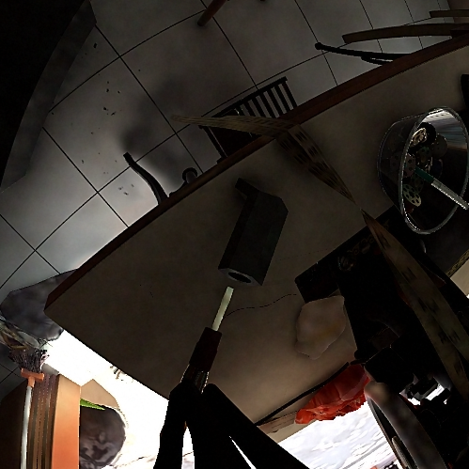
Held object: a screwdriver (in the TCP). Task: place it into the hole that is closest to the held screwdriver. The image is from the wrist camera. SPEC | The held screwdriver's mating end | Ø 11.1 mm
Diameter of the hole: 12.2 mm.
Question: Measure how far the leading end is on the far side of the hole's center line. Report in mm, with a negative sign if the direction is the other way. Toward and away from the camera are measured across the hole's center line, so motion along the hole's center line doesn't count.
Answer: 1.8
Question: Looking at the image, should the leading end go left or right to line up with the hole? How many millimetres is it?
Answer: 2.1 mm right
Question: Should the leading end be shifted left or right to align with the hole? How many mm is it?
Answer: 2.1 mm right
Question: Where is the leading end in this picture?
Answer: [230, 287]
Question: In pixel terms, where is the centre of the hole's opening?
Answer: [239, 277]
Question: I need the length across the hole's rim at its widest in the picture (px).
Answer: 25
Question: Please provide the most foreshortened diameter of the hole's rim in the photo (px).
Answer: 6
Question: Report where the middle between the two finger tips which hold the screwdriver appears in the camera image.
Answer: [192, 387]
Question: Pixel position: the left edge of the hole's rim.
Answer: [227, 272]
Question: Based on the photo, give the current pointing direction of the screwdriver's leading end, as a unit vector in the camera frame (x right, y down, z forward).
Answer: [0.37, -0.92, 0.12]
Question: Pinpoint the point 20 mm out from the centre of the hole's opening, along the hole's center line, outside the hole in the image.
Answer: [224, 315]
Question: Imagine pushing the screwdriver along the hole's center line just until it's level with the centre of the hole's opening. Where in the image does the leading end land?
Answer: [235, 276]
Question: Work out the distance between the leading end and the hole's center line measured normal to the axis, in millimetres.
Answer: 2.7
